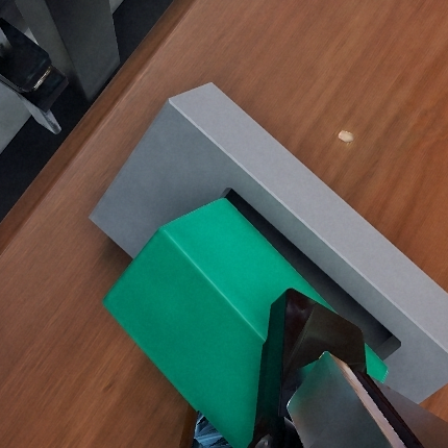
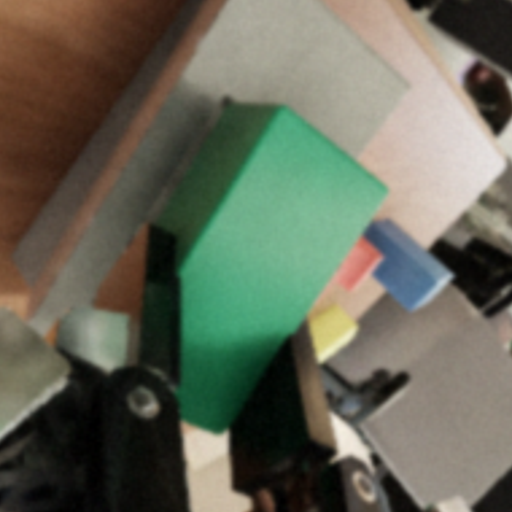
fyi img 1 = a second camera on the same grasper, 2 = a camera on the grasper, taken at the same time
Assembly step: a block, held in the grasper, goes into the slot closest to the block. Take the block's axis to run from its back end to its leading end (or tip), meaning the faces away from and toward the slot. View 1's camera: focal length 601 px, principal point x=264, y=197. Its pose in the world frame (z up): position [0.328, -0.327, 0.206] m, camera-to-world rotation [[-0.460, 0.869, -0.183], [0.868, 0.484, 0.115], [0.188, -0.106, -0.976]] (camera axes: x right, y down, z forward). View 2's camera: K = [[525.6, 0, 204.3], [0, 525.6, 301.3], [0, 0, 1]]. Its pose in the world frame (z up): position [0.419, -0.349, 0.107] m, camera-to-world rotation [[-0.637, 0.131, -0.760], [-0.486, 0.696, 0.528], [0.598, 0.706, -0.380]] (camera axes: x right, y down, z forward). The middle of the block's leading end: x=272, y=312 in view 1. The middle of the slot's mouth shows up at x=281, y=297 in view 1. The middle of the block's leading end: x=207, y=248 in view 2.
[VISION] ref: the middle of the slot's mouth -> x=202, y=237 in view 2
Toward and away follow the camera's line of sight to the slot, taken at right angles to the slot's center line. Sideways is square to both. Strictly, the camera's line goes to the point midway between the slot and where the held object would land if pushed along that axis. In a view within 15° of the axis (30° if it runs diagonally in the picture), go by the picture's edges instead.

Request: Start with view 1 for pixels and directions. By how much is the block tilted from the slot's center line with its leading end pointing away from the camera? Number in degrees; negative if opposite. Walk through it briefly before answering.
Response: Leading end at x=272, y=312
20 mm back along its center line: x=236, y=346
If it were straight, that would be at x=243, y=355
The difference has a component of 2.8 px closer to the camera
At about 3.4 px/mm, that's 2.8 / 3.4 = 0.8 mm
Its back end leans asin(0.8 / 20) = 2° that way, so its leading end points farther from the camera
Answer: 2
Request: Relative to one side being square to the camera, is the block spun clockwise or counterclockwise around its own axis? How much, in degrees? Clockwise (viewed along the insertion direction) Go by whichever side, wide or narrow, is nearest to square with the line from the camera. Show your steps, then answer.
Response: Across its leading end, its midline runs from x=195, y=229 to x=354, y=399
Square to the camera, that would run from x=196, y=228 to x=353, y=400
So it's rolled about 1° counterclockwise
Answer: 1° counterclockwise
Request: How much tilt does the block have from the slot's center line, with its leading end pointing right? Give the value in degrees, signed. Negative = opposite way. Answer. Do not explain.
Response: 7
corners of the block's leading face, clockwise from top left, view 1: x=224, y=194, x=392, y=368, x=319, y=427, x=167, y=262
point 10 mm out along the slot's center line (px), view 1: x=269, y=316
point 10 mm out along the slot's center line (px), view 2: x=210, y=252
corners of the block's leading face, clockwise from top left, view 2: x=228, y=99, x=322, y=170, x=189, y=373, x=90, y=328
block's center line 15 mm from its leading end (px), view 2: x=227, y=267
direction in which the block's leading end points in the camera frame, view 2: [-0.27, -0.35, 0.89]
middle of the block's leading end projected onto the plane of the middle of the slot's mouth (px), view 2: x=201, y=237
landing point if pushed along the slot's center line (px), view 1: x=281, y=298
